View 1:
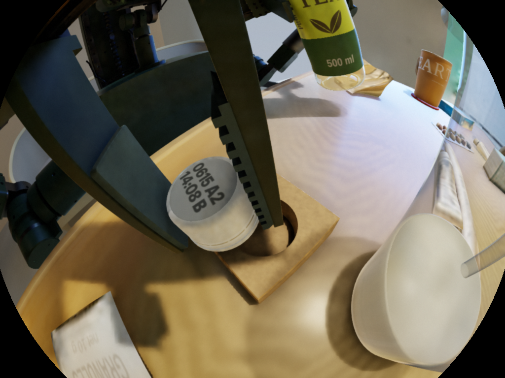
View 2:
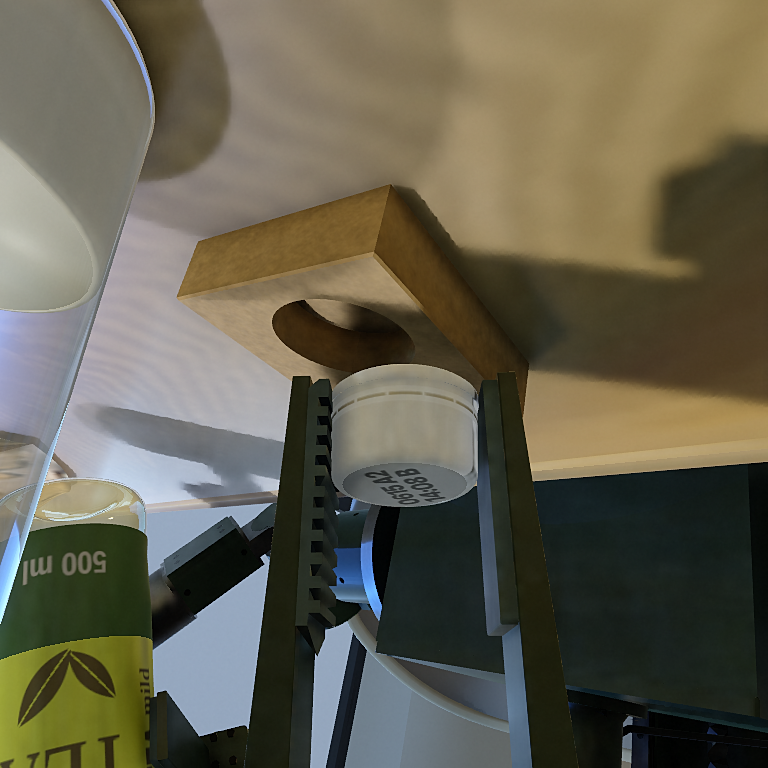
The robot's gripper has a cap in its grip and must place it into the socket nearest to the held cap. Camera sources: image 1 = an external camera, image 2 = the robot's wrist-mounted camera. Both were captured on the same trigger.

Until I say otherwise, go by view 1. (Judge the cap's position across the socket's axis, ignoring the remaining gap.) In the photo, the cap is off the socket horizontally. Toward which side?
The left side

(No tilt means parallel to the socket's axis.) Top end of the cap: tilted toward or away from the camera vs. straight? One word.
toward

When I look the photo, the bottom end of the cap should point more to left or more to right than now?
left

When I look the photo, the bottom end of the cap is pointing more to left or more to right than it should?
right
